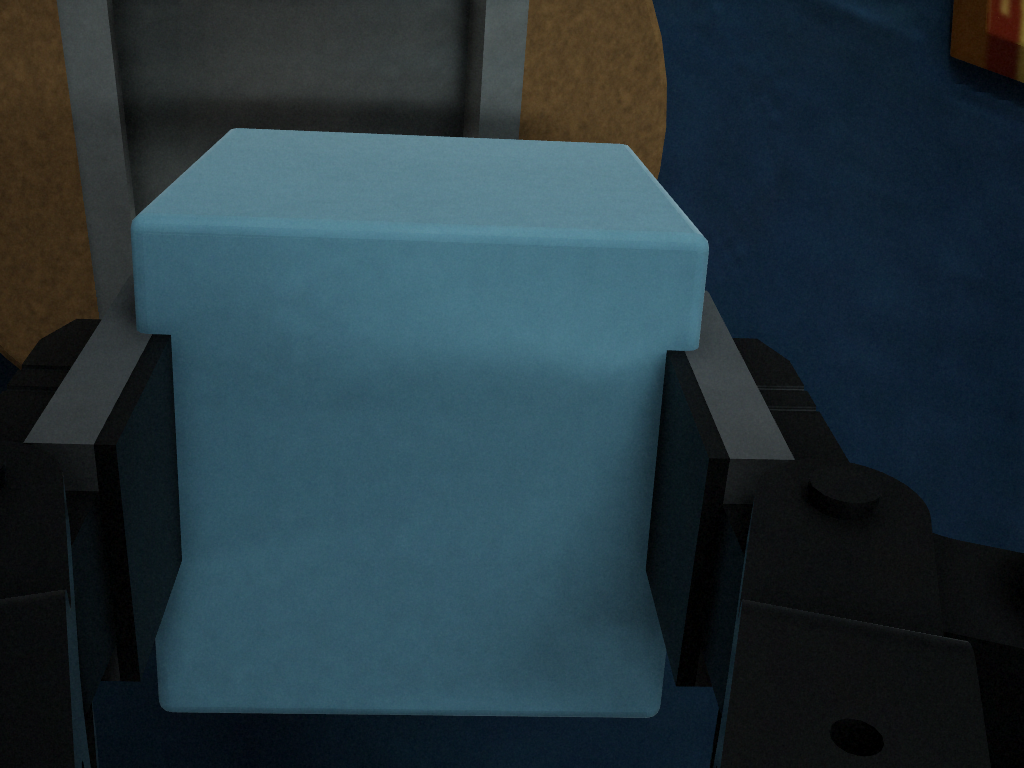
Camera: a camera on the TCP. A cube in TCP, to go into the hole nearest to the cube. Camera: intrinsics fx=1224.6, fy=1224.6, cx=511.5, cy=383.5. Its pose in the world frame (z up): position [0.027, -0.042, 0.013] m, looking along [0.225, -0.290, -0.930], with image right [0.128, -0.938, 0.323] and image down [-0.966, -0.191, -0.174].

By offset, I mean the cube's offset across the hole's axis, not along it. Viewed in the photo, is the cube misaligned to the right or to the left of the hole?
Right
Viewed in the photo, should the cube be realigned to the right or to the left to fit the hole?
Left
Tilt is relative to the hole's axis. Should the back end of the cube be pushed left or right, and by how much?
Right, 7°
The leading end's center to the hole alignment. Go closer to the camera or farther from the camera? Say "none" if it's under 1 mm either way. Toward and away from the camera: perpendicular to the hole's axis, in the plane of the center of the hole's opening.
closer
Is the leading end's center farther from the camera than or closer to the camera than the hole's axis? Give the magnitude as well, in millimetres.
farther, 12.1 mm
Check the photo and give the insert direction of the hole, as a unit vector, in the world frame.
[0.68, 0.09, -0.73]
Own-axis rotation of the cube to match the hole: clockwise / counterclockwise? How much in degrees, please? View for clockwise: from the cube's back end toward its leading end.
counterclockwise, 1°
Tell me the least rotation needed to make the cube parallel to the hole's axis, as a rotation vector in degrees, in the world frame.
[11, -10, 9]
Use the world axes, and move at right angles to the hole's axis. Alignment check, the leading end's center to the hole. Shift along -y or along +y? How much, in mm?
+y, 14.1 mm
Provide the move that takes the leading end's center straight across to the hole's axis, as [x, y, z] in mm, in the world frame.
[3.5, 14.1, 5.0]
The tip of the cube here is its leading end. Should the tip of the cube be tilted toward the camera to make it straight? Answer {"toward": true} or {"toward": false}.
{"toward": true}
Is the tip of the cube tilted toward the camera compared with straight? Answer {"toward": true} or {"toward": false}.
{"toward": false}
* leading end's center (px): [426, 327]
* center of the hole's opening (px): [307, 160]
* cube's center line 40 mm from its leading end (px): [420, 449]
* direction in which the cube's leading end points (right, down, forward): [-0.05, -0.35, 0.94]
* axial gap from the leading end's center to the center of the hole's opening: 33.2 mm
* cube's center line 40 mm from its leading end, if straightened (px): [492, 524]
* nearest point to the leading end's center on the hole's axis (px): [332, 268]
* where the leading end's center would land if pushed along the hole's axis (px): [389, 215]
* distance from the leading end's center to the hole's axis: 15.4 mm
